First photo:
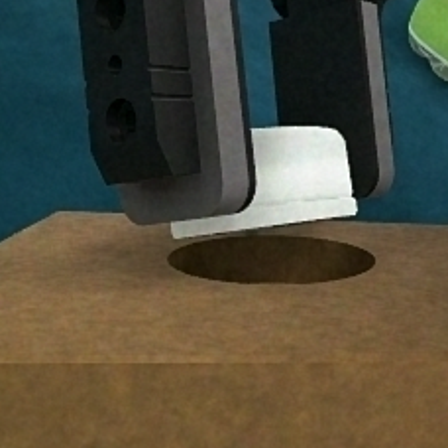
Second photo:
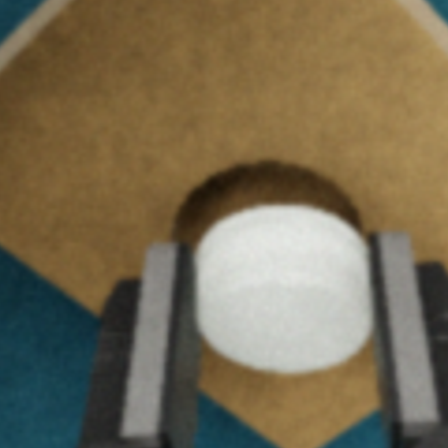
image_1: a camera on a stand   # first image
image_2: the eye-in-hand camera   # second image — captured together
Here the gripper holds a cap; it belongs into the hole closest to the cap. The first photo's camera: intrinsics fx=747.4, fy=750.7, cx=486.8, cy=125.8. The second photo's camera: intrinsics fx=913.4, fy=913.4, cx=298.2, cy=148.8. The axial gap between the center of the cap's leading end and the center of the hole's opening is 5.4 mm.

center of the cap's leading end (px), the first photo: (268, 229)
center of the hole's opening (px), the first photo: (275, 256)
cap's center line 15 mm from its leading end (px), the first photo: (258, 144)
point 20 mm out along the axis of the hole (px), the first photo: (282, 145)
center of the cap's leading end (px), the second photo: (282, 258)
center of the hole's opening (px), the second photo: (267, 244)
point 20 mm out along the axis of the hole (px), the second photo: (268, 315)
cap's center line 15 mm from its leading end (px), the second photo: (283, 329)
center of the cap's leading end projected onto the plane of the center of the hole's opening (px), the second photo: (281, 241)
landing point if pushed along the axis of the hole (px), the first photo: (266, 260)

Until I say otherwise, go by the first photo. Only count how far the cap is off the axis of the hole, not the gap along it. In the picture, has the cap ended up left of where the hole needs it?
Yes

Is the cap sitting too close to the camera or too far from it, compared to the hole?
Too close

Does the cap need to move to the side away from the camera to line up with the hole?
Yes

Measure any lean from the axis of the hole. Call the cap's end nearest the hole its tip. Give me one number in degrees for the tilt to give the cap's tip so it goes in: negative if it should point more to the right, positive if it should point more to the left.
+10°

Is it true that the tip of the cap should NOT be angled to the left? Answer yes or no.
no

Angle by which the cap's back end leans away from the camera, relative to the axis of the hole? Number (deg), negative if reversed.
11

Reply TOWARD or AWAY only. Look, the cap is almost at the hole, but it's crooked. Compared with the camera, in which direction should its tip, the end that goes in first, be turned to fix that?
AWAY

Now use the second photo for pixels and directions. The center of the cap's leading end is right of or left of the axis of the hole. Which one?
right

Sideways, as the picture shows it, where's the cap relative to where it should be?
Too far right
